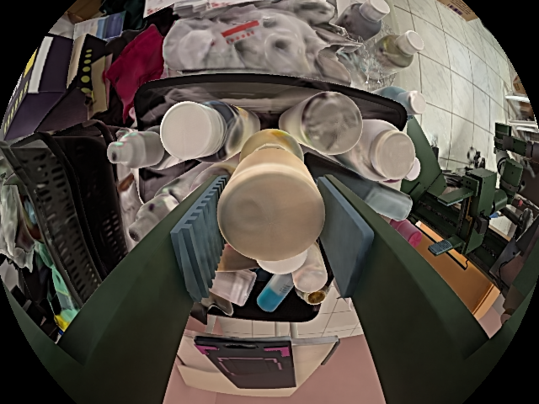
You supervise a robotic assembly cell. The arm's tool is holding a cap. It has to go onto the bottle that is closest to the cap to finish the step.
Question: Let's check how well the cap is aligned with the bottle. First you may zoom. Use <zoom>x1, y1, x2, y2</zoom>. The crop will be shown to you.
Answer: <zoom>190, 130, 320, 260</zoom>
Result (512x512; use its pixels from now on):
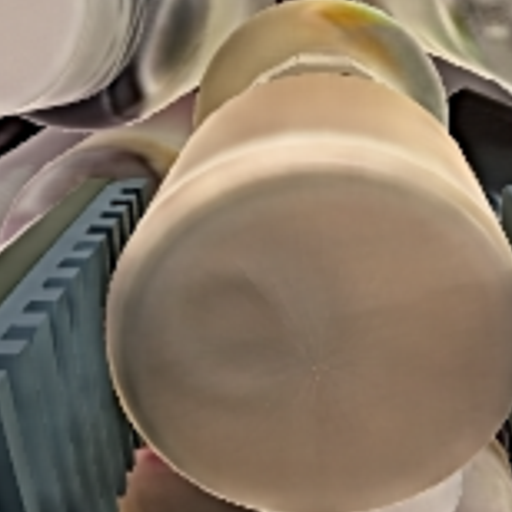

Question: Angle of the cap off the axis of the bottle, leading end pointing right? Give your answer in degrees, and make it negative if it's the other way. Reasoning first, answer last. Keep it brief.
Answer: Leading end at [321, 228]
30 mm back along its center line: [324, 351]
If it were straight, that would be at [323, 325]
The difference has a component of 0.4 px right
At about 11.34 px/mm, that's 0.4 / 11.34 = 0.0 mm
Its back end leans asin(0.0 / 30) = 0° that way
=> 0

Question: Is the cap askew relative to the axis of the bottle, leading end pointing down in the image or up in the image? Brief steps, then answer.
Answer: Leading end at [321, 228]
30 mm back along its center line: [324, 351]
If it were straight, that would be at [323, 325]
The difference has a component of 27.0 px down in the image
At about 10.23 px/mm, that's 27.0 / 10.23 = 2.6 mm
Its back end leans asin(2.6 / 30) = 5° that way, so its leading end points up in the image
=> Up

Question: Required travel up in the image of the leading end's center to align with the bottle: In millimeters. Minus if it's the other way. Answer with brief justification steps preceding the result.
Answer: Leading end at [321, 228], bottle at [321, 167]
Gap along the axis ≈ 27.2 mm
Pushed straight on, it lands at [320, 181]
Its miss has a component of 13.1 px down in the image
Scale that way ≈ 6.11 px/mm
Offset = 13.1 / 6.11 = 2.1 mm
=> +2.1

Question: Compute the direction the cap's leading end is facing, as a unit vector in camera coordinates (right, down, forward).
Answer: [0.00, -0.43, 0.90]
